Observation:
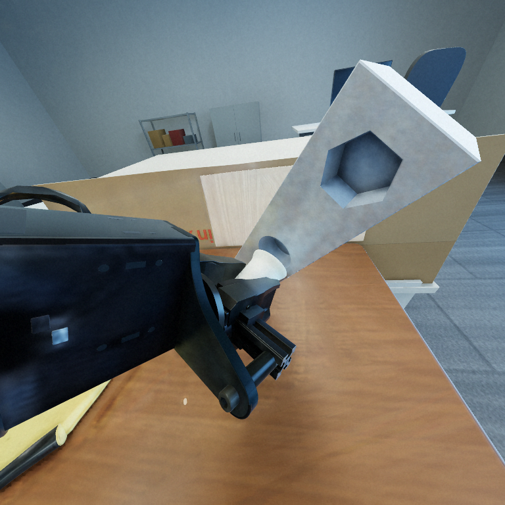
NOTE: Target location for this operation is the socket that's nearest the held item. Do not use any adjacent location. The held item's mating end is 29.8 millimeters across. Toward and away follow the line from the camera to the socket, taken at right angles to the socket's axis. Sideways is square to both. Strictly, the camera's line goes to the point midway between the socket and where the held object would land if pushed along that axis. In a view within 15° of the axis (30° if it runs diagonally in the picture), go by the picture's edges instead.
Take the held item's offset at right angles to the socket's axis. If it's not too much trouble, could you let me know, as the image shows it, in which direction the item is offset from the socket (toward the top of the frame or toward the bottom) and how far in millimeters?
Toward the bottom of the frame, 4.1 mm
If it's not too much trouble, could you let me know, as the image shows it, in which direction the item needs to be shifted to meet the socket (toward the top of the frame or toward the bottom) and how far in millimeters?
Toward the top of the frame, 4.1 mm
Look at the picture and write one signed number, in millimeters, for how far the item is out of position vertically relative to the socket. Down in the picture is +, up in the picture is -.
+4.1 mm
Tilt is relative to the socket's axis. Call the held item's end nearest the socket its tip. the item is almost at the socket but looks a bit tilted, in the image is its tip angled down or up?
its tip is angled up.
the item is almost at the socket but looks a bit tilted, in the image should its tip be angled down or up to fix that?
its tip should be angled down.
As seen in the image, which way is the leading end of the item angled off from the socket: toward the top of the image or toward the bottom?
top
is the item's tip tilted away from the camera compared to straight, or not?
no
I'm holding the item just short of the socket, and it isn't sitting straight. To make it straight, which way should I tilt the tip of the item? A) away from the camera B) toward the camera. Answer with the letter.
A
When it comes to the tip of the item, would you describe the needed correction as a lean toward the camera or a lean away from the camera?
Away
